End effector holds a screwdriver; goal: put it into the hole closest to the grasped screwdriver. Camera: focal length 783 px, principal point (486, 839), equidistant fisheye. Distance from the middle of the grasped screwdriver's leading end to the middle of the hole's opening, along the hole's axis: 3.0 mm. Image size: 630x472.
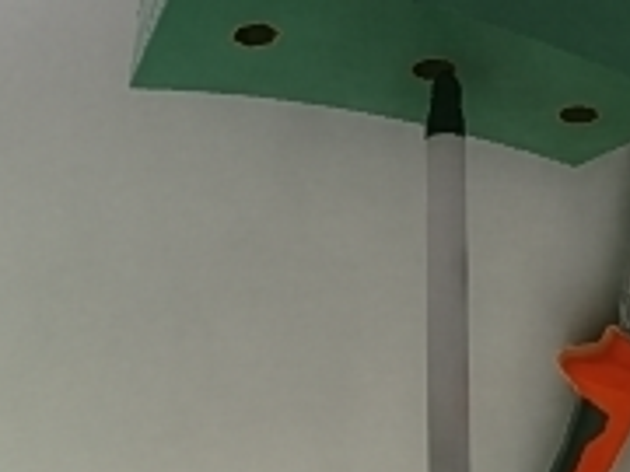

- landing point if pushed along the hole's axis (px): (445, 57)
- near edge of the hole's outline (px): (433, 59)

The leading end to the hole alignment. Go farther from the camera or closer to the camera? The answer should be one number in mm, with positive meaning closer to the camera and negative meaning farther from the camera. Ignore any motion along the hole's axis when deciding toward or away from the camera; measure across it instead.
-4.0

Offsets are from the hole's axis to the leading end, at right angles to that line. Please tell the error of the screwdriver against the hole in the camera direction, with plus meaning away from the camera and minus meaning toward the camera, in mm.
-4.0 mm
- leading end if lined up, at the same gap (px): (434, 83)
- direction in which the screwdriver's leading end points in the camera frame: [-0.01, -0.92, -0.39]
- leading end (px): (445, 70)
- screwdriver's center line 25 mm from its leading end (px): (445, 198)
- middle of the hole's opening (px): (433, 69)
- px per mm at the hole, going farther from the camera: 3.0
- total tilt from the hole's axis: 1°
